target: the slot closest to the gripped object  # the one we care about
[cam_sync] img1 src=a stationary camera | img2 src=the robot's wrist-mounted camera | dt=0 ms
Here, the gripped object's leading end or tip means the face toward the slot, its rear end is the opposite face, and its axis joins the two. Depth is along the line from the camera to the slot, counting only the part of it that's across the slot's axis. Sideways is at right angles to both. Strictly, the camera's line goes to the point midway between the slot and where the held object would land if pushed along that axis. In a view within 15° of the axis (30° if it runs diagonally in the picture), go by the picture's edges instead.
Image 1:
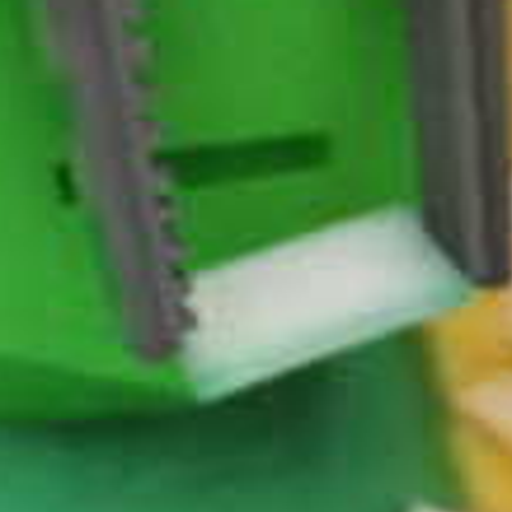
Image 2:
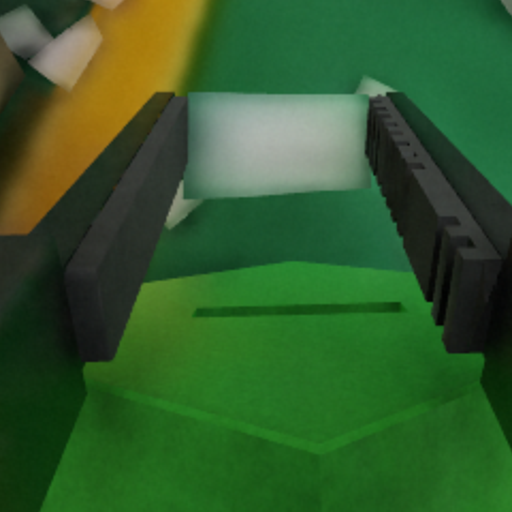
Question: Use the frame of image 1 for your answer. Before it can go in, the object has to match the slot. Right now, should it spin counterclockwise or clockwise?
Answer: clockwise
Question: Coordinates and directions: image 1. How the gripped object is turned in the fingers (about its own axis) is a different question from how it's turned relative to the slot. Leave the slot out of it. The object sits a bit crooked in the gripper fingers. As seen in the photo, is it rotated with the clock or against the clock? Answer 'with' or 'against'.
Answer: against
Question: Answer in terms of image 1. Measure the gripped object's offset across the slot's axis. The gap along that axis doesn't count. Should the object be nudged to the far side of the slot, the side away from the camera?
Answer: No
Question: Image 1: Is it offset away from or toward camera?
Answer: Away
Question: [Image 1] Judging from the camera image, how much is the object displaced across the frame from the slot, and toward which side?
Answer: 2 mm toward the right
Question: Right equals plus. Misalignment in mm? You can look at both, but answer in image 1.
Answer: 2 mm
